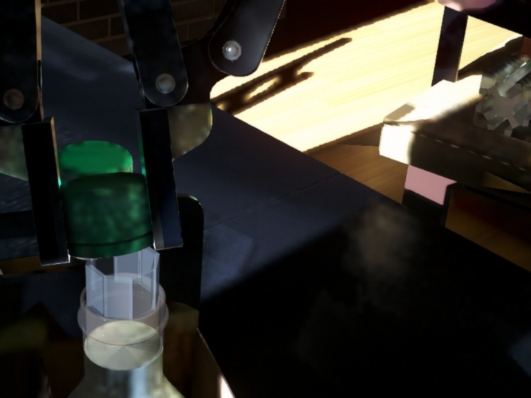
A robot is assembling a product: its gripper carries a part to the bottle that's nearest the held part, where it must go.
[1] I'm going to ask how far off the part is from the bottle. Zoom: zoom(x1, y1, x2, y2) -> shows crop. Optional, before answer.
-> zoom(10, 170, 200, 360)
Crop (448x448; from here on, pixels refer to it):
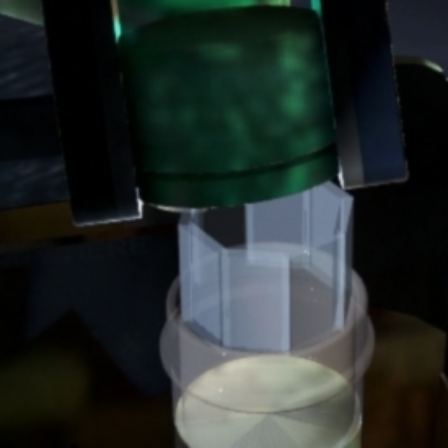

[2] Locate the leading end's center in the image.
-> (239, 175)

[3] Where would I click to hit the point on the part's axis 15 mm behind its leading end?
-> (222, 49)

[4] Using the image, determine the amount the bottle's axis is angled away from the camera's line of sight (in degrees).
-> 56°

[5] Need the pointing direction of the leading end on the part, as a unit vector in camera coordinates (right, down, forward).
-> [0.08, 0.97, 0.24]

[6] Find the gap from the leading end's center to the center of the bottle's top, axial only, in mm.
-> 5.6 mm

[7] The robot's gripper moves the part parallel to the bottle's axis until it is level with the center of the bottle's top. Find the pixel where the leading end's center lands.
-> (239, 215)

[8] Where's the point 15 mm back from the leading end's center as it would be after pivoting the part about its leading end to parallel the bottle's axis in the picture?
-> (237, 62)

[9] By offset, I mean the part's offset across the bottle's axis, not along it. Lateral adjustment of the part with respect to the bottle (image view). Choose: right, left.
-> Right

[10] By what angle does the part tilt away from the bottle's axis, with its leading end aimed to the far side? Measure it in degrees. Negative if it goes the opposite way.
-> -17
